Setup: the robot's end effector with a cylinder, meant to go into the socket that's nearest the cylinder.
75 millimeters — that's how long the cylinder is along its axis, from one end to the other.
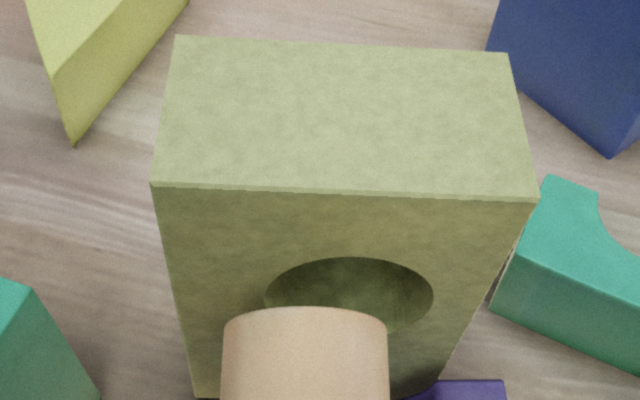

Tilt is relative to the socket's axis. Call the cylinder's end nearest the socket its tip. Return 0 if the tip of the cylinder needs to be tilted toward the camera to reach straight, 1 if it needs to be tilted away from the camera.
1
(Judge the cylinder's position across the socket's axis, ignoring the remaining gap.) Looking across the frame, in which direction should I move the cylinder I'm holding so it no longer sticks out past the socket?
To the right.
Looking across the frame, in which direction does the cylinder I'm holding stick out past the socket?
To the left.
